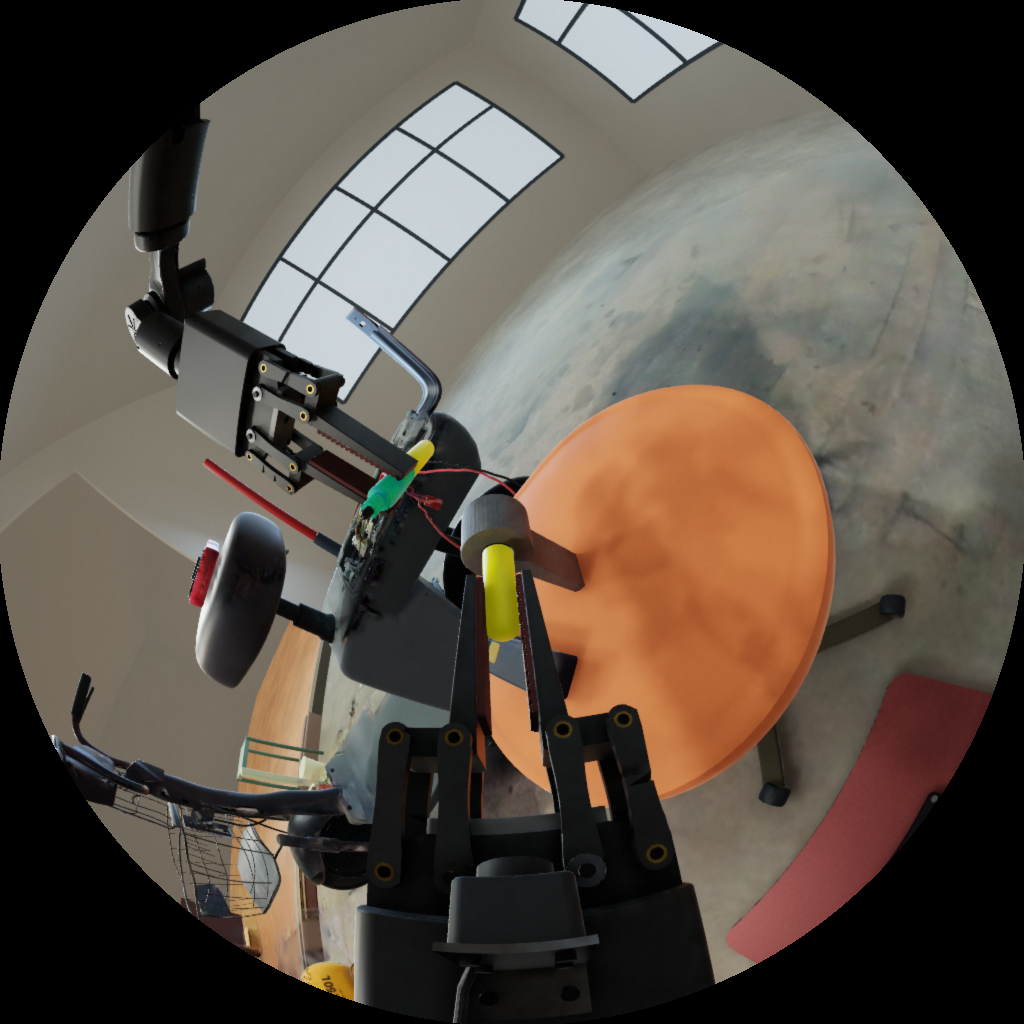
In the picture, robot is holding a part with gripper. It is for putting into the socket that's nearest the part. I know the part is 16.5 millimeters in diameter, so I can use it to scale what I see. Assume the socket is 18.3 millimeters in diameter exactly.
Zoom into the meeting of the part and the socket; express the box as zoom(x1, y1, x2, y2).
zoom(400, 510, 580, 690)
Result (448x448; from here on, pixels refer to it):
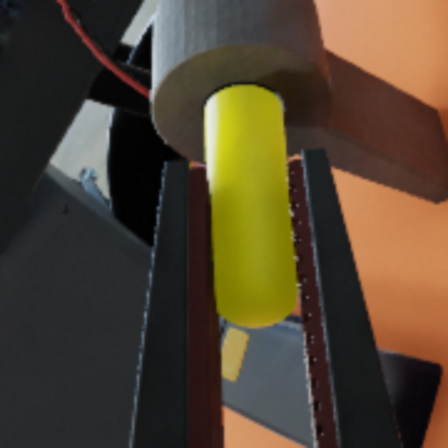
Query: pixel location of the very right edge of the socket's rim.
(284, 108)
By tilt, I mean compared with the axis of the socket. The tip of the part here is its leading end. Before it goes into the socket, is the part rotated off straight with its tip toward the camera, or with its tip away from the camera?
It's rotated with its tip toward the camera.
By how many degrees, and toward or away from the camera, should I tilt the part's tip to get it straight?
5.1 degrees, away from the camera.
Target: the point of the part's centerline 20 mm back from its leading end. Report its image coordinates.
(248, 186)
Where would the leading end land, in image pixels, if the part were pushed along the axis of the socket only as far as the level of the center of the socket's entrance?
(242, 95)
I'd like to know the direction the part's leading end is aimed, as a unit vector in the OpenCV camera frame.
[-0.08, -0.70, 0.71]
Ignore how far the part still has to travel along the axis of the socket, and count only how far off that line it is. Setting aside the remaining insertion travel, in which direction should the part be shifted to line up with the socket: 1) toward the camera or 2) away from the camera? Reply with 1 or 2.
2
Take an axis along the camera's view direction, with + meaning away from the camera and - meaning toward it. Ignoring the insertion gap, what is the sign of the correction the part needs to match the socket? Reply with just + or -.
+
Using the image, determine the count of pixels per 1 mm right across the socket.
4.5
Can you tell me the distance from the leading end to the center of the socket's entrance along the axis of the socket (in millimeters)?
4
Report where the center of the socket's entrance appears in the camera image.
(242, 111)
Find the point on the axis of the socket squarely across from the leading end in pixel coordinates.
(243, 124)
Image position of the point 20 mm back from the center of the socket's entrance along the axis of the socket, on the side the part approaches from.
(248, 181)
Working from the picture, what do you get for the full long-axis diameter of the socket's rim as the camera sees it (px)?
83
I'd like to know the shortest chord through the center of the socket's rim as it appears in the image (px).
57
